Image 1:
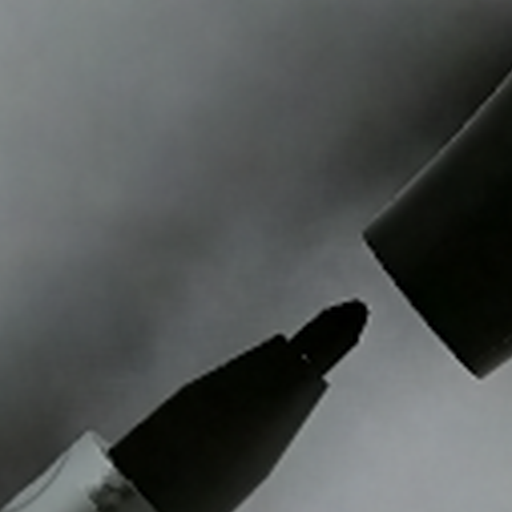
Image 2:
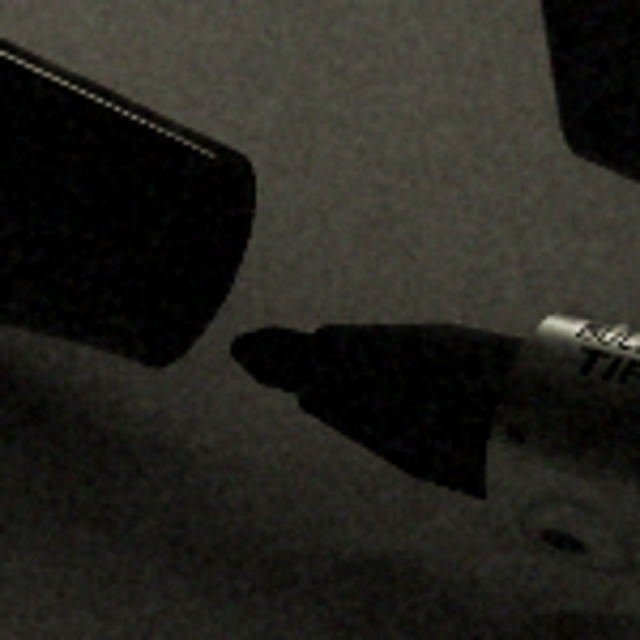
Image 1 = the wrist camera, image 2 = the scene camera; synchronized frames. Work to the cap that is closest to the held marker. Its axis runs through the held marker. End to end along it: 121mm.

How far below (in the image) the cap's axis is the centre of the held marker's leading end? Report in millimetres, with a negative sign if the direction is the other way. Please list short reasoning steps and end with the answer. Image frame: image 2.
Leading end at (233, 345), cap at (195, 260)
Gap along the axis ≈ 3.9 mm
Pushed straight in, it lands at (183, 323)
Its miss has a component of 62.8 px toward the bottom of the picture
Scale that way ≈ 15.13 px/mm
Offset = 62.8 / 15.13 = 4.2 mm
Answer: 4.2
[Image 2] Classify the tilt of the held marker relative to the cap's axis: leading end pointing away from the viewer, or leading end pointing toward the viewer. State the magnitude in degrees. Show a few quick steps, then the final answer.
If it were straight, the held marker would be seen about 68° from end-on
It's seen about 60° from end-on
Its back end leans 68 - 60 = 8° toward the viewer, so its leading end points away from the viewer
Answer: 8 degrees away
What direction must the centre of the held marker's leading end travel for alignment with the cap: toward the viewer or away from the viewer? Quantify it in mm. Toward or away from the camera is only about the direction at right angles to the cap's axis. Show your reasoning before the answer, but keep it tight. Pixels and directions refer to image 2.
Image 2: leading end at (233, 345), cap at (195, 260)
Image 1: leading end at (365, 303), cap at (422, 304)
Let g be the gap along the axis, d the offset away from image 2's camera, and s the offset downward in image 2
s ≈ 4.2 mm
In image 2 it looks 4.6 mm out along the axis: 0.92 g + 0.39 d = 4.6
In image 1 it looks 3.6 mm out along the axis: 1.0 g - 0.08 d - 0.03 s = 3.6
Solving: g = 3.9 mm, d = 2.5 mm
Answer: 2.5 mm toward
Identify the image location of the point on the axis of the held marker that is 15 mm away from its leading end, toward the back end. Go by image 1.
(231, 426)
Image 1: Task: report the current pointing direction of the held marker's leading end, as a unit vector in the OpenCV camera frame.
[0.74, -0.67, 0.03]
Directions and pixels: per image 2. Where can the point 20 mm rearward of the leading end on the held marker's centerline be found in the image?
(494, 415)
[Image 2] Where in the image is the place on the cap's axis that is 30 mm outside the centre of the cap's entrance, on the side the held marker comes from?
(595, 433)
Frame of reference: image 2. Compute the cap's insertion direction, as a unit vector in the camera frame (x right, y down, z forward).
[-0.86, -0.34, 0.37]
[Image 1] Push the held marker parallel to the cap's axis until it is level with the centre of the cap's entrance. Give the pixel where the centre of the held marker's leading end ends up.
(402, 273)
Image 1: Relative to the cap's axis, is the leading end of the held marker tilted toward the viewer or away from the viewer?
away
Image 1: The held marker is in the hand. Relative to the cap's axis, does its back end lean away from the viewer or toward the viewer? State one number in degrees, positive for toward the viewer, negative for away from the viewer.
11
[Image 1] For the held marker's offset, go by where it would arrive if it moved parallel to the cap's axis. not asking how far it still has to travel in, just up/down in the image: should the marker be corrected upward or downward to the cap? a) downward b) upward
a
